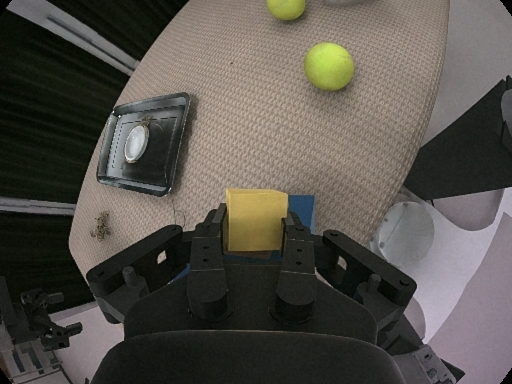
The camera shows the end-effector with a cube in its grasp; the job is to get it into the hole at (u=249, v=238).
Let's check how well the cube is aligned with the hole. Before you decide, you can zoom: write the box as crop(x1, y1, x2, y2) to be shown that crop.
crop(160, 120, 360, 320)
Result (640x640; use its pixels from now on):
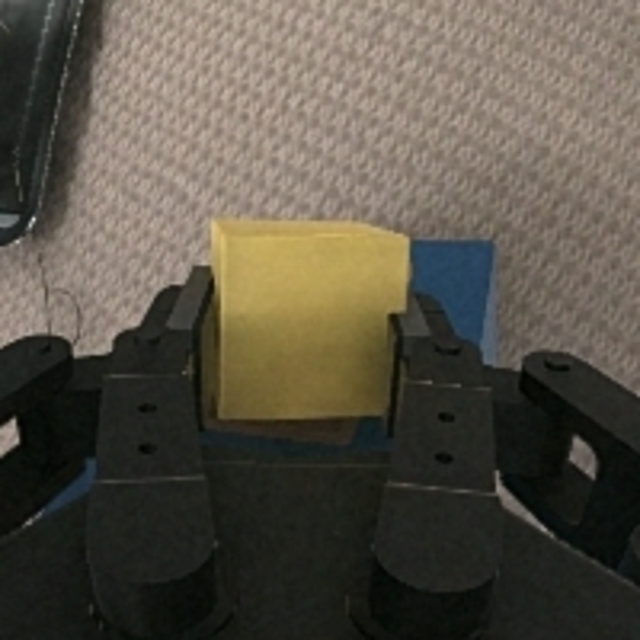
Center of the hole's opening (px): (287, 380)
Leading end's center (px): (295, 391)
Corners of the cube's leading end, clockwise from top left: (208, 368), (354, 366), (400, 415), (218, 421)
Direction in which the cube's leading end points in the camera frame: [-0.04, 1.00, 0.08]
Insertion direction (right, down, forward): [0.13, 0.91, 0.39]
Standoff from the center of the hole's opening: 12.0 mm
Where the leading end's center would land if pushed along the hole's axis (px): (303, 432)
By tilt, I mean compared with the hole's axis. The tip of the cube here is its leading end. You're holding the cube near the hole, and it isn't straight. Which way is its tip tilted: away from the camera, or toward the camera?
toward
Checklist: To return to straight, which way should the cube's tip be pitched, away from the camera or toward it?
The tip should be pitched 17.6° away from the camera.
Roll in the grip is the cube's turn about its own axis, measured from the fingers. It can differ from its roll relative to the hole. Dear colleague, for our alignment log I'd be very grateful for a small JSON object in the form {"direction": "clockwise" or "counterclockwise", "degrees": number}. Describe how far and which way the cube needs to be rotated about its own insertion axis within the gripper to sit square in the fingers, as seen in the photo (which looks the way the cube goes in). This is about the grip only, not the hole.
{"direction": "clockwise", "degrees": 10.4}
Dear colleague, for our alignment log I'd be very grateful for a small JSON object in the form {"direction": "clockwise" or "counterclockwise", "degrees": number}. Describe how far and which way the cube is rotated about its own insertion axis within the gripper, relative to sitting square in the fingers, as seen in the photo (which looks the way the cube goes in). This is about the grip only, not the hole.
{"direction": "counterclockwise", "degrees": 10.4}
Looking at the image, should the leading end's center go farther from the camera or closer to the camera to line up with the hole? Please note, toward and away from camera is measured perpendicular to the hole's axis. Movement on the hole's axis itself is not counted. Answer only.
Farther
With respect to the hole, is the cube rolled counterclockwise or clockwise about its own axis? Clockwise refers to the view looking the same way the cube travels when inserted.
Counterclockwise
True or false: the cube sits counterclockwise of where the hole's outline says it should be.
True.
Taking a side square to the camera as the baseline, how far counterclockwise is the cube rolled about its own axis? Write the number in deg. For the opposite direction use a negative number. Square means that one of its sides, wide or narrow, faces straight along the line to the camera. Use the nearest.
10.7
